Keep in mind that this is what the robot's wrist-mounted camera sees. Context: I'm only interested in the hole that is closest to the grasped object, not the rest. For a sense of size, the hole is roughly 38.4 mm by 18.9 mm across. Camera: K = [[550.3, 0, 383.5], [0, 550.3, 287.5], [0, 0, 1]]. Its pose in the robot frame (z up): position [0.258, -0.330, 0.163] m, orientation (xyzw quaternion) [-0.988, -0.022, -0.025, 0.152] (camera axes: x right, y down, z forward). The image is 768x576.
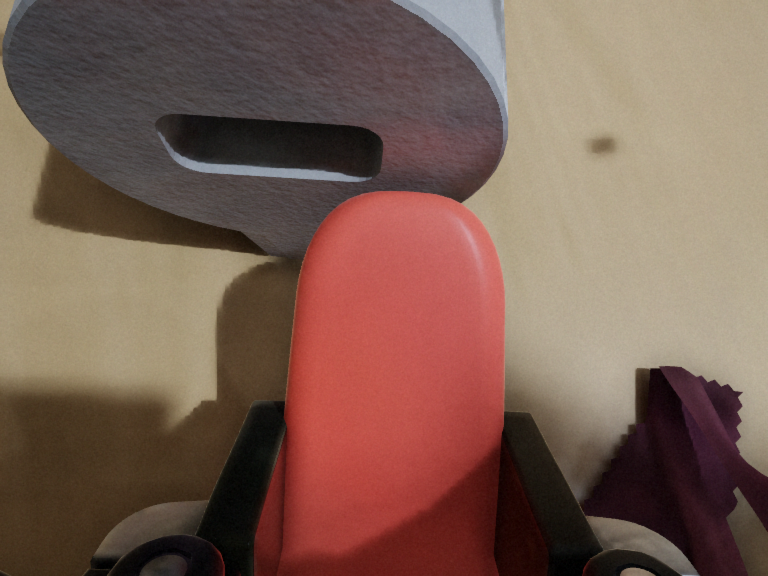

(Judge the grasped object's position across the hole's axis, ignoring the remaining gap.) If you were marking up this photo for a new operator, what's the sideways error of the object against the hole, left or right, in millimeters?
Right, 23 mm

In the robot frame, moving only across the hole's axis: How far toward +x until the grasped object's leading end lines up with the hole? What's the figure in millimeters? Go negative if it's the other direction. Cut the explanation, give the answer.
-23

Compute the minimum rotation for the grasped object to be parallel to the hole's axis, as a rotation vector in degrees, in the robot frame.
[-24, 0, 0]

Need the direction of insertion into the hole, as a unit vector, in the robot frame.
[0.00, 1.00, 0.00]

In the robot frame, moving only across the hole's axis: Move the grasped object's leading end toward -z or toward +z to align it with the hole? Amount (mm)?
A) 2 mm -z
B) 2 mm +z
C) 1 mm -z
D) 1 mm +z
A

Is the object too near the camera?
Yes

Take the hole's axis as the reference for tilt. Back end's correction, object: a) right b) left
b

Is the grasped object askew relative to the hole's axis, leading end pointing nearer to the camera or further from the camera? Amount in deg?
nearer, 24.2°

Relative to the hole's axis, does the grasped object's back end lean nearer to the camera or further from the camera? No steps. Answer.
further

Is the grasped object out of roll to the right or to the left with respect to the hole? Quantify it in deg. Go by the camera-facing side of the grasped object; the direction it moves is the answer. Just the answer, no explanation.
left, 1.0°

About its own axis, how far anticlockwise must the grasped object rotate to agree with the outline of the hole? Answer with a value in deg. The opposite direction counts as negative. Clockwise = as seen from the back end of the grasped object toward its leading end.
-1.0

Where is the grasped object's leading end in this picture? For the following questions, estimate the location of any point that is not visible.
[405, 192]

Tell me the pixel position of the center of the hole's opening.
[274, 151]

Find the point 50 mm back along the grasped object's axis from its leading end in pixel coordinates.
[390, 470]

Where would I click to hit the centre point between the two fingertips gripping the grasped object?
[389, 451]

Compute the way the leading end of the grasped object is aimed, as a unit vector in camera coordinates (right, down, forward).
[0.05, -0.99, -0.12]

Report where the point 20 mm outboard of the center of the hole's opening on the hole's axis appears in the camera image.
[262, 257]

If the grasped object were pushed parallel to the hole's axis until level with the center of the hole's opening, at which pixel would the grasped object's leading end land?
[406, 153]

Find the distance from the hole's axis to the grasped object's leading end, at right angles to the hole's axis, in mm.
23 mm

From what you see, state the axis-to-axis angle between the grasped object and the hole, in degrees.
24.2°
